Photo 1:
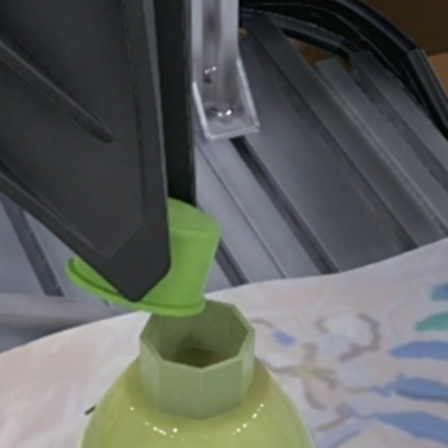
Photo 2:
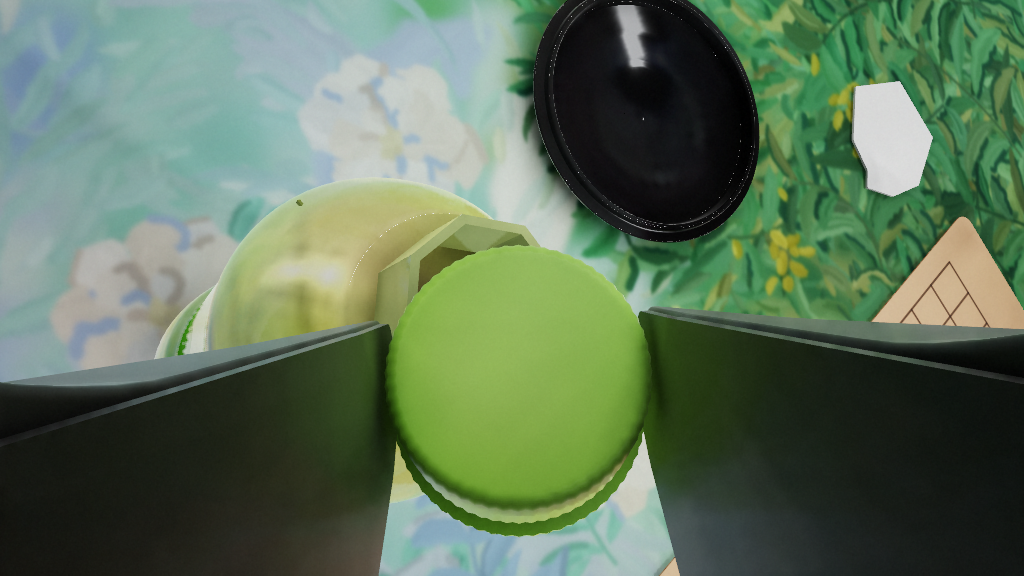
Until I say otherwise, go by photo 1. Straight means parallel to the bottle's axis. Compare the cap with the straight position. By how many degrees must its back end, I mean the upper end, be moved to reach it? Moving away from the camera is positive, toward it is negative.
-24°

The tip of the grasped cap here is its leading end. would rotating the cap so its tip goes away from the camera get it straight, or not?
yes

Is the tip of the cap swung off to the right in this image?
No.

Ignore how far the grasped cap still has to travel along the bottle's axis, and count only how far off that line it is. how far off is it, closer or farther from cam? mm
farther, 4.5 mm

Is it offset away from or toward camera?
Away

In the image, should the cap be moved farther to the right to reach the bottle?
Yes

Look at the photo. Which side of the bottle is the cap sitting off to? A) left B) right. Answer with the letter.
A
